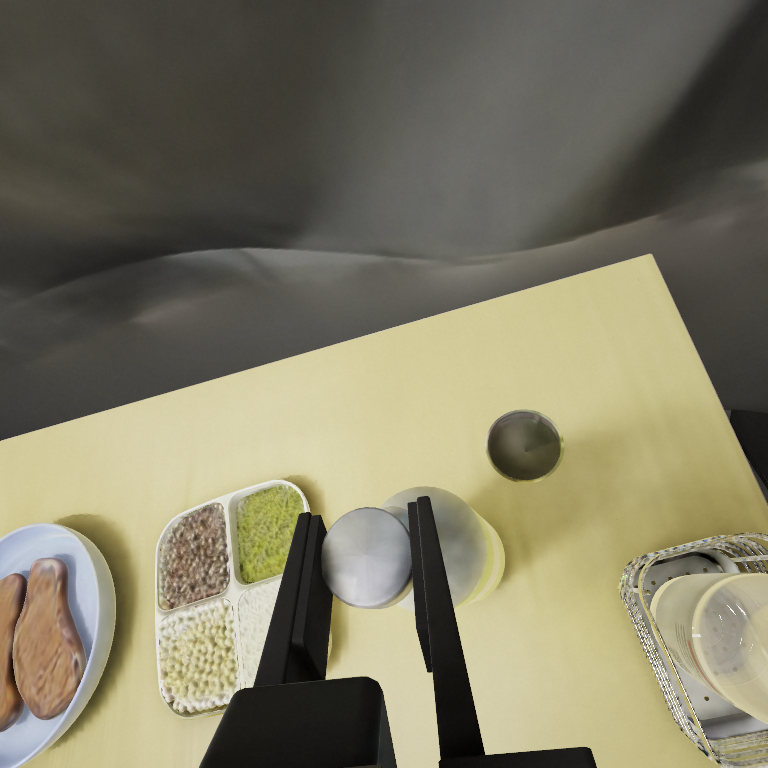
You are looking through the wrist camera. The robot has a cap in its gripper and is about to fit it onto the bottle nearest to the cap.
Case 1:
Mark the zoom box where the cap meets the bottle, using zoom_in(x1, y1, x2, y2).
zoom_in(290, 440, 490, 640)
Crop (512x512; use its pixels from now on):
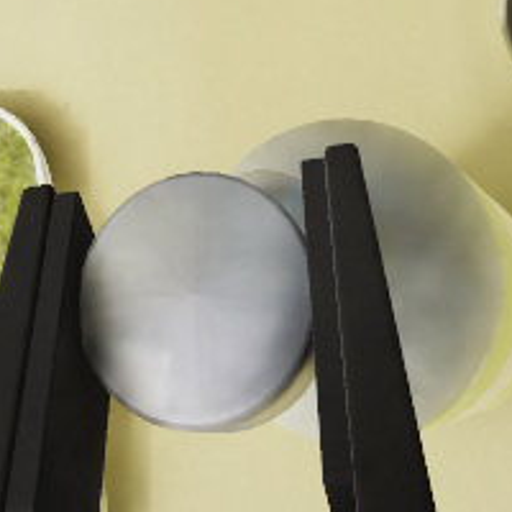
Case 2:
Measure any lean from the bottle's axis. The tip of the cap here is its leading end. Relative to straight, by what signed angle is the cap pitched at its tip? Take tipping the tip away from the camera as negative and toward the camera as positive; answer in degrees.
-9°
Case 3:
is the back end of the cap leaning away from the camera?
no
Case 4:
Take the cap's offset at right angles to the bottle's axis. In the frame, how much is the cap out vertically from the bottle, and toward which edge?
9.1 mm, toward the bottom edge
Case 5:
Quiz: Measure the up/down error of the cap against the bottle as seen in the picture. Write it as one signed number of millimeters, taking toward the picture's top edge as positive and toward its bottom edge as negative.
-9.1 mm
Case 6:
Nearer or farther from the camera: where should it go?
farther
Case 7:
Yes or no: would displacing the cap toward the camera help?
No
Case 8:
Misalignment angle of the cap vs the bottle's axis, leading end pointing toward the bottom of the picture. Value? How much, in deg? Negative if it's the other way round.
5
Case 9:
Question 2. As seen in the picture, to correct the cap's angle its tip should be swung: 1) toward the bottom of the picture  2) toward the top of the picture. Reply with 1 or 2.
2
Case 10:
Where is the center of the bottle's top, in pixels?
(259, 252)
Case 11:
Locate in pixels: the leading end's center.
(224, 312)
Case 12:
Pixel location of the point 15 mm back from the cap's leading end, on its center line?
(205, 301)
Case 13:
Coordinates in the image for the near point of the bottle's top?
(338, 266)
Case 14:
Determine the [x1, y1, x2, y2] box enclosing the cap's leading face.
[118, 201, 333, 433]
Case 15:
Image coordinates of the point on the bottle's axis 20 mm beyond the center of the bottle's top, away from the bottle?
(220, 243)
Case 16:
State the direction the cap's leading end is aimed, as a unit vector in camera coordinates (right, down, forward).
[0.14, 0.44, 0.89]
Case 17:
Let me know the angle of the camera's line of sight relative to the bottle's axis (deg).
18
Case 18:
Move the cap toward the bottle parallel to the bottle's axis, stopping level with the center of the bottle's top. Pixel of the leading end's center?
(300, 319)
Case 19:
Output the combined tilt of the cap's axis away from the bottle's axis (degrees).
10
